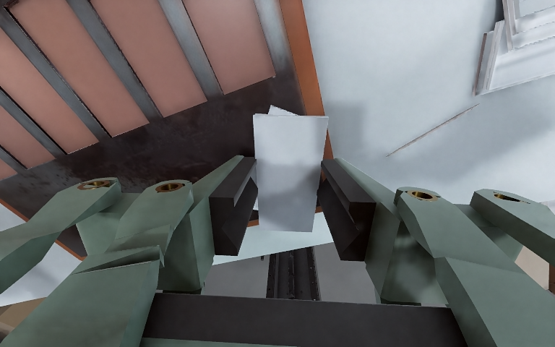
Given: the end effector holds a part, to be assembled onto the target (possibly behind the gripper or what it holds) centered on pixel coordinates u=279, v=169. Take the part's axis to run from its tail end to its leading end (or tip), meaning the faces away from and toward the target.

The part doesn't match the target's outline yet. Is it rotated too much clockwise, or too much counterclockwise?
It's rotated too much counterclockwise.

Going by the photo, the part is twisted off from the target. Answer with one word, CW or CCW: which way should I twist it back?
CW

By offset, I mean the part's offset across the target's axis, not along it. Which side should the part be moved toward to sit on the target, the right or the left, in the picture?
left

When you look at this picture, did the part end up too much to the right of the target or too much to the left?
right

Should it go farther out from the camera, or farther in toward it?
Farther out from the camera, 6.9 mm.

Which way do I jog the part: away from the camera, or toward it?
away
